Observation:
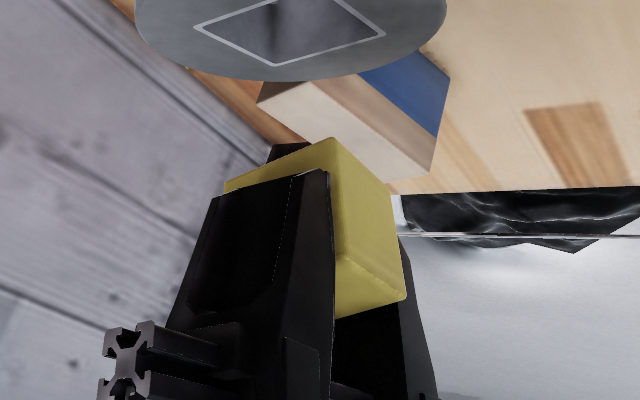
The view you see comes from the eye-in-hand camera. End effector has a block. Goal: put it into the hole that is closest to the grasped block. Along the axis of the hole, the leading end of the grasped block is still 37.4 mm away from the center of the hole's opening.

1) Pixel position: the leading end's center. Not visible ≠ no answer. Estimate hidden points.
(308, 184)
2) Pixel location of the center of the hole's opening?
(292, 31)
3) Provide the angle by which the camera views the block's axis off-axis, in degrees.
58°
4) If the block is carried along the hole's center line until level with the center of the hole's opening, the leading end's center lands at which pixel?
(301, 32)
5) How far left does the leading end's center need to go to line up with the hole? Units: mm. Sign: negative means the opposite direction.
2
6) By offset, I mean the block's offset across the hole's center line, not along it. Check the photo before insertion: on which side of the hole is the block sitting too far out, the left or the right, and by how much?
The right, 2 mm
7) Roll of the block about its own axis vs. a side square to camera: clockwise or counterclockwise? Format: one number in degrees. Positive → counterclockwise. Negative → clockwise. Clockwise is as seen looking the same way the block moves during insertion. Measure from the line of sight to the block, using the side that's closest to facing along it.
30
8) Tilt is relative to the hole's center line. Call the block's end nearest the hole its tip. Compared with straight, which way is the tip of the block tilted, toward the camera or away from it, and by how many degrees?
Away from the camera, 22°
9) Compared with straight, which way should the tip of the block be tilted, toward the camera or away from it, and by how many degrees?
Toward the camera, 22°
